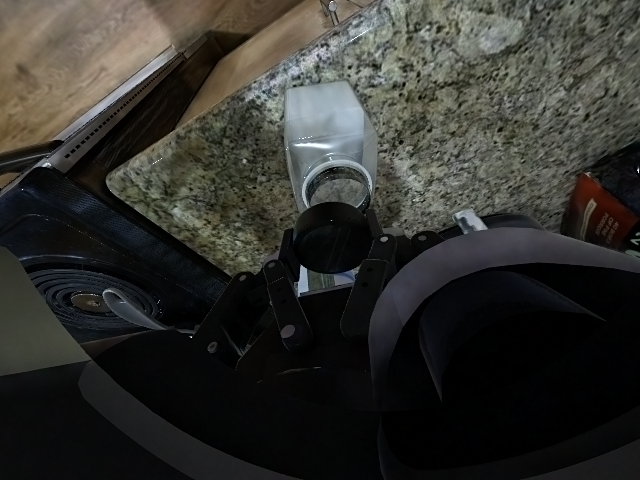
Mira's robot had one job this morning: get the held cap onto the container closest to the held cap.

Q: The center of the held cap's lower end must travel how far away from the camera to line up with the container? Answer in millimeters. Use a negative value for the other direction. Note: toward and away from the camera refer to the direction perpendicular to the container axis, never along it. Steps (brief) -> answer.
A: Leading end at (330, 231), container at (340, 204)
Gap along the axis ≈ 16.1 mm
Pushed straight on, it lands at (328, 216)
Its miss has a component of 9.0 px farther from the camera
Scale that way ≈ 0.98 px/mm
Offset = 9.0 / 0.98 = 9.2 mm
Final answer: -9.2
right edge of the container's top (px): (372, 197)
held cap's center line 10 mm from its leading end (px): (331, 240)
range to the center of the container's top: 19.5 cm
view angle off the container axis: 41°
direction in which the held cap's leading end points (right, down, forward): [-0.04, -0.71, 0.71]
